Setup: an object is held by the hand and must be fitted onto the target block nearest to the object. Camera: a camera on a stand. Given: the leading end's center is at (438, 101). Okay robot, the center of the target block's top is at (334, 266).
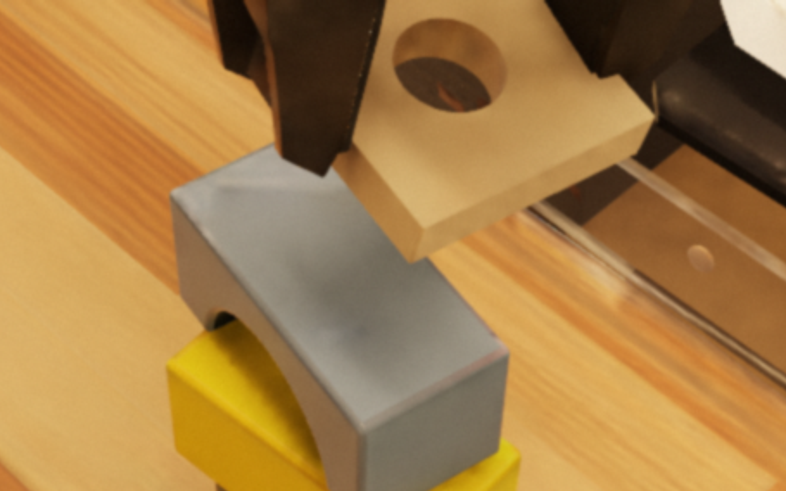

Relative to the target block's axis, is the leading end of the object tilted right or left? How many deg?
Left, 10.2 deg

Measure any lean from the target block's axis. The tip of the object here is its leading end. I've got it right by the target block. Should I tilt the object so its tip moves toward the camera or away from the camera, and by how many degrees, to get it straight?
Tip toward the camera, 6.5°

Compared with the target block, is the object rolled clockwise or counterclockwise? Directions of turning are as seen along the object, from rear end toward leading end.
Counterclockwise

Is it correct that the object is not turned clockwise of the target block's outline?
Yes

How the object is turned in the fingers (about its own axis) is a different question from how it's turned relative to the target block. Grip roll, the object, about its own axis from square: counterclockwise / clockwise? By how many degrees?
Counterclockwise, 10.4 deg

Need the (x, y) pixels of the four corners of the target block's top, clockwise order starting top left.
(164, 188), (311, 119), (514, 350), (359, 433)

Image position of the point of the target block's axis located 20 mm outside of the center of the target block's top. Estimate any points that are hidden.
(333, 185)

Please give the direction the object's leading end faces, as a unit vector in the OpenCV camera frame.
[-0.18, 0.50, 0.85]

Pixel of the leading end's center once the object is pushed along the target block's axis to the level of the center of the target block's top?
(428, 269)
